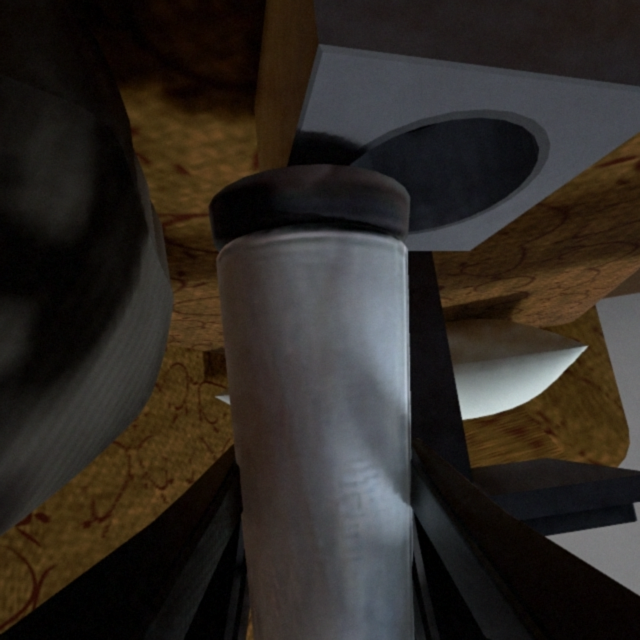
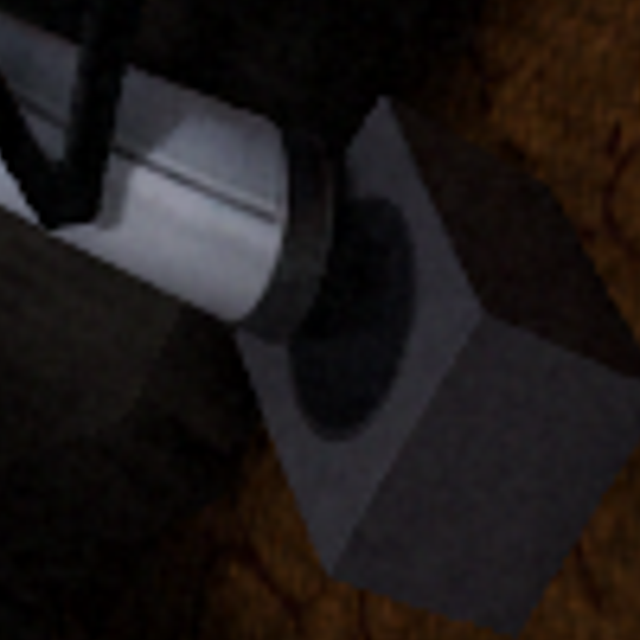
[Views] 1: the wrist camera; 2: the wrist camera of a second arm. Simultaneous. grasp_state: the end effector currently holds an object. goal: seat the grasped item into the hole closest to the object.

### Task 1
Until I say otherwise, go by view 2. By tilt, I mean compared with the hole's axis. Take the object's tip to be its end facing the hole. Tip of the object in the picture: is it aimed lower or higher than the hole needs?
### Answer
higher
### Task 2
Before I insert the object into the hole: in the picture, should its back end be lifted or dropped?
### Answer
Lifted
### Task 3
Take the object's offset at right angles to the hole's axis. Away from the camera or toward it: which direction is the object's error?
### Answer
Away from the camera.
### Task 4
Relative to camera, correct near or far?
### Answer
Near
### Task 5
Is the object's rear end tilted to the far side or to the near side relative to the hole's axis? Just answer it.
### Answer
far side
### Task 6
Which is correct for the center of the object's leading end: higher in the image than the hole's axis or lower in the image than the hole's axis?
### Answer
higher
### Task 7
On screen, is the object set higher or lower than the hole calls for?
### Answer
higher
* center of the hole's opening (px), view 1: [429, 188]
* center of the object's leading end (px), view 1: [310, 214]
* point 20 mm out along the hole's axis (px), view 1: [443, 264]
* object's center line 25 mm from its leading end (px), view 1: [316, 318]
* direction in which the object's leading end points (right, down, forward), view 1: [-0.06, -0.99, 0.14]
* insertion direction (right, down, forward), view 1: [-0.10, -0.97, 0.23]
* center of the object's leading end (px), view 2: [287, 236]
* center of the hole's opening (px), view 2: [350, 316]
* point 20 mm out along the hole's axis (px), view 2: [277, 281]
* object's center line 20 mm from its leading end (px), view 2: [213, 205]
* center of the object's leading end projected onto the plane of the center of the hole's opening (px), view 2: [305, 245]
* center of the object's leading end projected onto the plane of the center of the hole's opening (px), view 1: [308, 195]
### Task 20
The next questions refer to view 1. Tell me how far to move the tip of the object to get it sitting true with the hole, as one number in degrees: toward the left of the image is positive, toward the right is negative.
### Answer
3°
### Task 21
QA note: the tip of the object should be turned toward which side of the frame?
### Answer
Left
